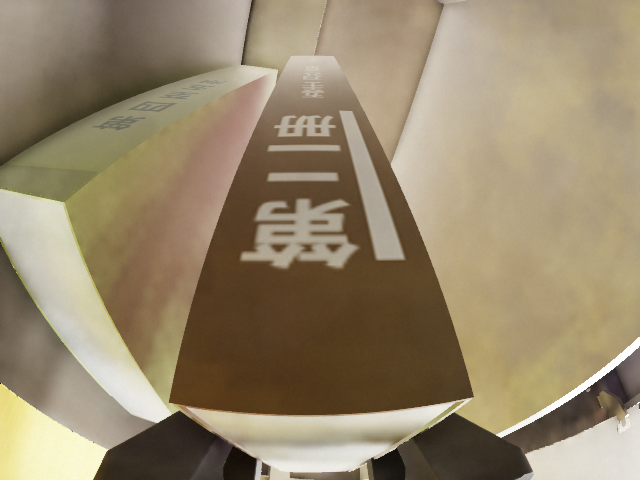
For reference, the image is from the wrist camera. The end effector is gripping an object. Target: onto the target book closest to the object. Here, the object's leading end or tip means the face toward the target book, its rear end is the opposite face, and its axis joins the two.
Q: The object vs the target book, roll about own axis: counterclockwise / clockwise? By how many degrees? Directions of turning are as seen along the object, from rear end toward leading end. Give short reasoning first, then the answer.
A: Across its leading end, its midline runs from (271, 89) to (288, 296)
Matched to the target book, that would run from (273, 86) to (288, 303)
So it's rolled about 6° counterclockwise
So: Counterclockwise, 6°
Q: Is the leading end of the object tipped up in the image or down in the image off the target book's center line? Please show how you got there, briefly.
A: Leading end at (280, 219)
30 mm back along its center line: (329, 218)
If it were straight, that would be at (328, 228)
The difference has a component of 9.6 px up in the image
At about 1.63 px/mm, that's 9.6 / 1.63 = 5.9 mm
Its rear end leans asin(5.9 / 30) = 11° that way, so its leading end points down in the image
So: Down
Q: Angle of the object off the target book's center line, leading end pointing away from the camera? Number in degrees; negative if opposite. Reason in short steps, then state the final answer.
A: If it were straight, the object would be seen about 88° from end-on
It's seen about 84° from end-on
Its rear end leans 88 - 84 = 4° toward the camera, so its leading end points away from the camera
So: 4
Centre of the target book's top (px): (231, 205)
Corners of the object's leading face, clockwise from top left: (289, 55), (294, 199), (283, 472), (157, 418)
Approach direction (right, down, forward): [-0.98, -0.18, -0.11]
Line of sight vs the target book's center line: 78°
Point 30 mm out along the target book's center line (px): (273, 213)
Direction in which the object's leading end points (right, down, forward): [-1.00, 0.01, -0.03]
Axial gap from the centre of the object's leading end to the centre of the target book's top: 36.8 mm
